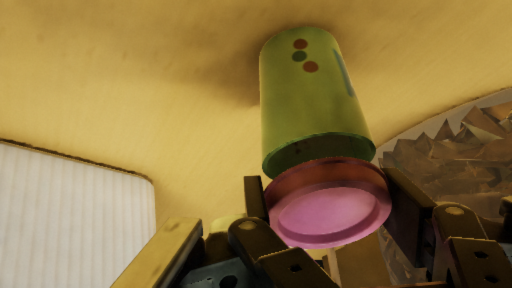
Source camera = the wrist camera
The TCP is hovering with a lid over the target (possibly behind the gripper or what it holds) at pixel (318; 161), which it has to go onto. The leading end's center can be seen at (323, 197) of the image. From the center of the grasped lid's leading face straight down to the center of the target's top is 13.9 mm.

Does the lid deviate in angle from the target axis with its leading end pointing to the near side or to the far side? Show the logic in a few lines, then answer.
Leading end at (323, 197)
10 mm back along its center line: (329, 220)
If it were straight, that would be at (328, 222)
The difference has a component of 1.8 px to the near side
At about 0.84 px/mm, that's 1.8 / 0.84 = 2.1 mm
Its back end leans asin(2.1 / 10) = 12° that way, so its leading end points to the far side
Final answer: far side

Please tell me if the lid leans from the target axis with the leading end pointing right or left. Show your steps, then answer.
Leading end at (323, 197)
10 mm back along its center line: (329, 220)
If it were straight, that would be at (328, 222)
The difference has a component of 1.1 px right
At about 2.73 px/mm, that's 1.1 / 2.73 = 0.4 mm
Its back end leans asin(0.4 / 10) = 2° that way, so its leading end points left
Final answer: left

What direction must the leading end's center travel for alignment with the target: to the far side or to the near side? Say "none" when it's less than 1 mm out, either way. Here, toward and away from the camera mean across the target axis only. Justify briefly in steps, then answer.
Leading end at (323, 197), target at (318, 161)
Gap along the axis ≈ 13.9 mm
Pushed straight on, it lands at (317, 165)
Its miss has a component of 3.4 px to the far side
Scale that way ≈ 1.08 px/mm
Offset = 3.4 / 1.08 = 3.1 mm
Final answer: near side
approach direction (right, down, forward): [-0.10, -0.87, 0.49]
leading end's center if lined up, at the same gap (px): (324, 194)
